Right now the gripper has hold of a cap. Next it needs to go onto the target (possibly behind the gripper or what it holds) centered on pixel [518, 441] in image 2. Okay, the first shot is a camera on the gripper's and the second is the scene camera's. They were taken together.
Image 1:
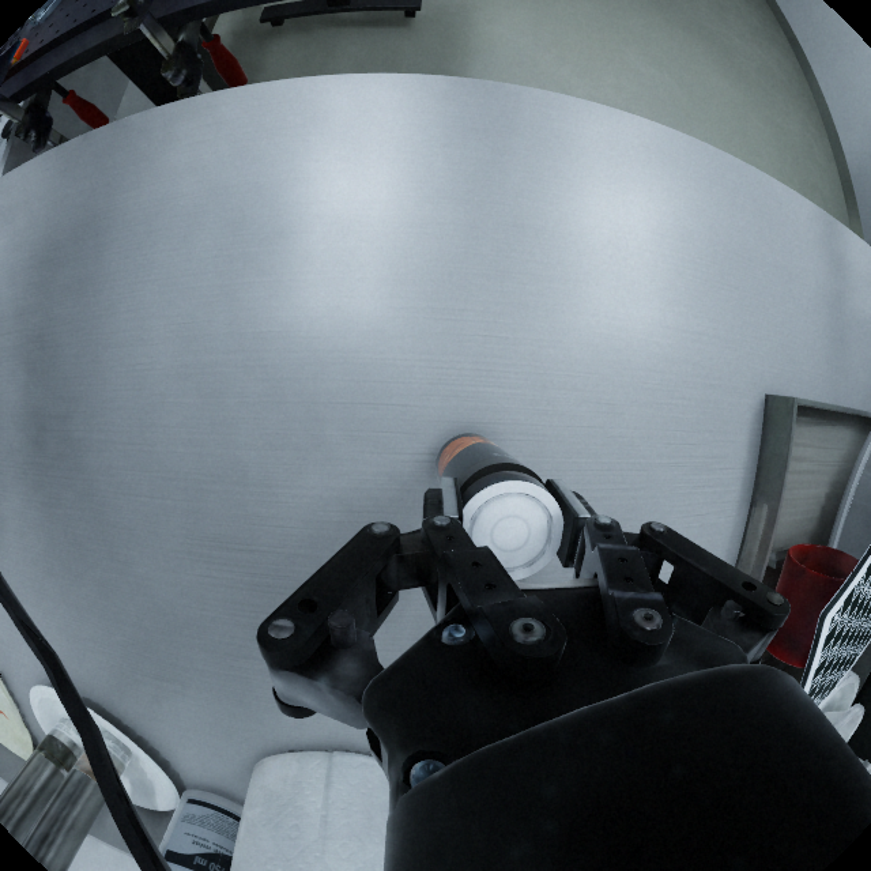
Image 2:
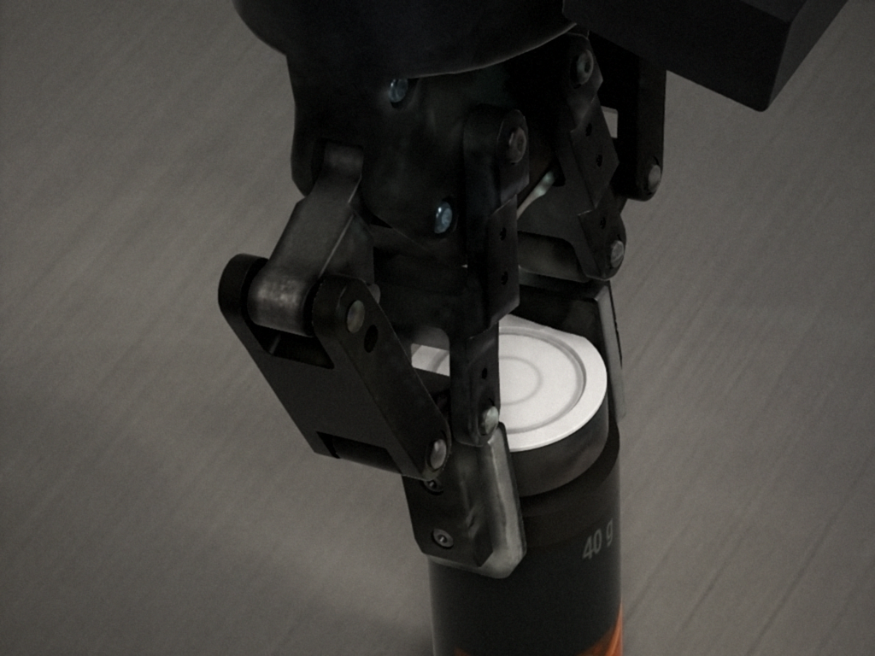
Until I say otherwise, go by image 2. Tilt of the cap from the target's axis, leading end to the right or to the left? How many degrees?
right, 0.2°
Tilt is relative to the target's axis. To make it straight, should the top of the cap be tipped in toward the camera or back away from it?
It should be tipped 4.8 degrees in toward the camera.
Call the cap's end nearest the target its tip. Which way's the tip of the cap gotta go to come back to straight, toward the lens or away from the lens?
Away
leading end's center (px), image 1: (505,520)
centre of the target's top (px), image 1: (502,512)
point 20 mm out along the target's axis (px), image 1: (515,531)
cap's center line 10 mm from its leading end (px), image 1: (509,531)
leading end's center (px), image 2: (507,428)
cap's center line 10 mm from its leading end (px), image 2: (504,390)
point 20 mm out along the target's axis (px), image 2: (515,372)
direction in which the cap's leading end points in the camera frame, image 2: [0.06, 0.76, 0.65]
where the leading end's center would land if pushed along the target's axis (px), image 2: (507,439)
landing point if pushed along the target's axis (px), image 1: (503,517)
